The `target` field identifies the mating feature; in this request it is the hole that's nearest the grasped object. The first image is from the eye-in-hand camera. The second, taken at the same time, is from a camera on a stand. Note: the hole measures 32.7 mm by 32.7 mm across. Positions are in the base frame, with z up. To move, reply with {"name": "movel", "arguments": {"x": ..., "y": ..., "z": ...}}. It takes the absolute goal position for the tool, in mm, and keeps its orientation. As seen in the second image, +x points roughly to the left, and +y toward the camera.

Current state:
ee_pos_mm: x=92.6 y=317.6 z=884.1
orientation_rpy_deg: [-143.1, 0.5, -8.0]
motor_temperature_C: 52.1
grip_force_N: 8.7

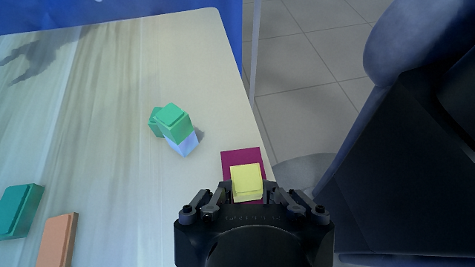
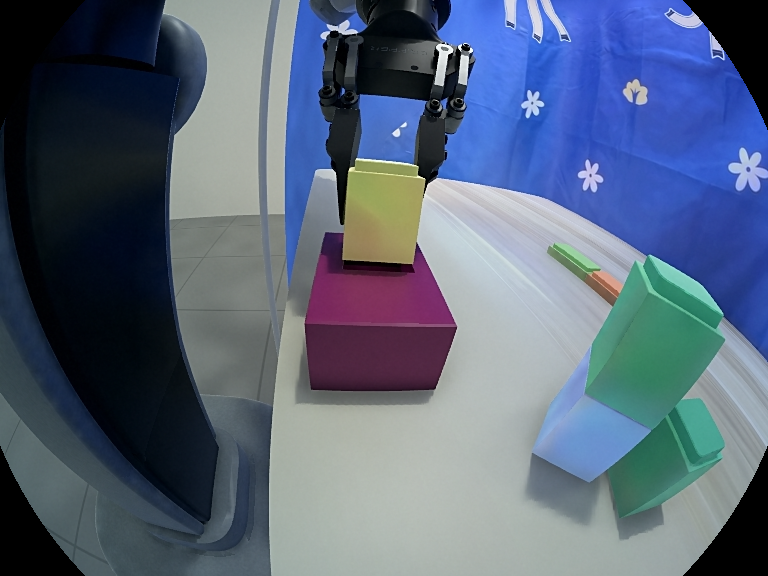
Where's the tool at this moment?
x=92.6 y=317.6 z=884.1

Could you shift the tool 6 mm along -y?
{"name": "movel", "arguments": {"x": 92.6, "y": 311.6, "z": 884.1}}

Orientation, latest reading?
[-143.1, 0.5, -8.0]
